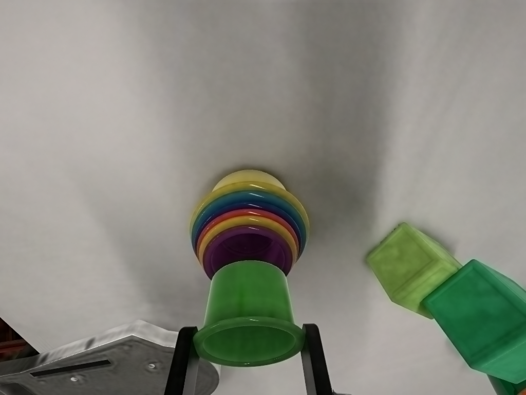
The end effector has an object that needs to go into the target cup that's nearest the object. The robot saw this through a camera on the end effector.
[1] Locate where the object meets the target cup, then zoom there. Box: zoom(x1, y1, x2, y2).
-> zoom(160, 200, 330, 370)
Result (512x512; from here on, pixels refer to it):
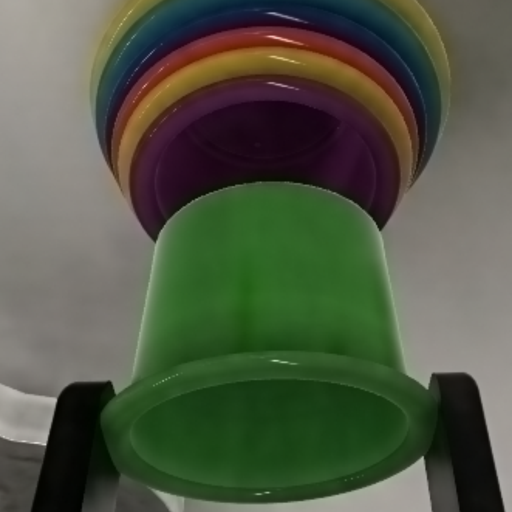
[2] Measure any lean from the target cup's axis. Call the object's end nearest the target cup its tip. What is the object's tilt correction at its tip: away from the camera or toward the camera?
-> The tip needs 10° away from the camera.
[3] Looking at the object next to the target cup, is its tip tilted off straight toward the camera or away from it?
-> Its tip is tilted off toward the camera.
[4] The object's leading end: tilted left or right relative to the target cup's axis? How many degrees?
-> 1 degree right
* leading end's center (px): (270, 242)
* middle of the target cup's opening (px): (266, 193)
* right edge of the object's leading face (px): (375, 240)
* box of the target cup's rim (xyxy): [151, 103, 378, 272]
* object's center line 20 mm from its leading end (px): (270, 342)
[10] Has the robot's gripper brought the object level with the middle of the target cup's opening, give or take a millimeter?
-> no
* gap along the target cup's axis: 13.9 mm
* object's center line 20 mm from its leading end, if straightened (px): (271, 331)
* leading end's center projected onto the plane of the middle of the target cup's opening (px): (269, 192)
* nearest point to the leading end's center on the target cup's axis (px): (267, 243)
